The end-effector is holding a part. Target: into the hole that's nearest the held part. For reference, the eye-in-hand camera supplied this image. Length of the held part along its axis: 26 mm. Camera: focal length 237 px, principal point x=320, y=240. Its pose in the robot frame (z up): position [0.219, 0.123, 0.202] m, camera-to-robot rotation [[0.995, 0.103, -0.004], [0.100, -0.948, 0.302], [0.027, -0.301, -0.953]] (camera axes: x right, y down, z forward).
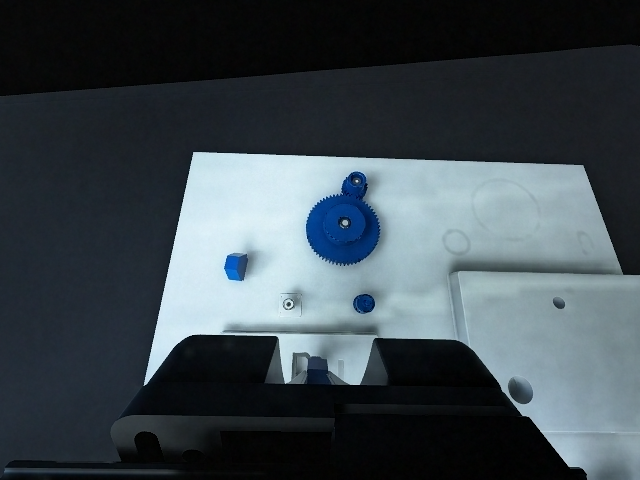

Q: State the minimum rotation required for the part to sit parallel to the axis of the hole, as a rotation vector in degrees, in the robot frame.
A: [-10, -1, 0]

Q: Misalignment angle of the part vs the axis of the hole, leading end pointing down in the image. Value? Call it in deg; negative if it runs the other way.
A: -10.3

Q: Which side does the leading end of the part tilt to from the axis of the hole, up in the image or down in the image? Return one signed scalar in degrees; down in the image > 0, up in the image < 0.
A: -10.3

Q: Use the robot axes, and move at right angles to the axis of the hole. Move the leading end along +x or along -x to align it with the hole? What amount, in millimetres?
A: -x, 9.4 mm

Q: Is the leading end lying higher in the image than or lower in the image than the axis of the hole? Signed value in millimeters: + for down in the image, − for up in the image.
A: -2.6

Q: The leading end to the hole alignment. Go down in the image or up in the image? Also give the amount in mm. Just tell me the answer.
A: down, 2.6 mm

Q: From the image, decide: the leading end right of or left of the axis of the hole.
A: right

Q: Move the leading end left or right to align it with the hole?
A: left
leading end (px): x=316, y=369
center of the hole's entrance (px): x=302, y=370
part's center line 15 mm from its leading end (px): x=316, y=379
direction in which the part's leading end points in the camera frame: [-0.02, 0.12, 0.99]

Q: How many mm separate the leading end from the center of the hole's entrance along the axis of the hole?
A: Hard to tell when looking along the axis: roughly 0 to 11 mm. A look from the side would settle it.
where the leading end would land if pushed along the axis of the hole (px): x=316, y=366
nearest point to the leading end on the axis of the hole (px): x=301, y=373
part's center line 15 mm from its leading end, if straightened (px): x=316, y=374
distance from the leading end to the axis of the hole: 10.1 mm
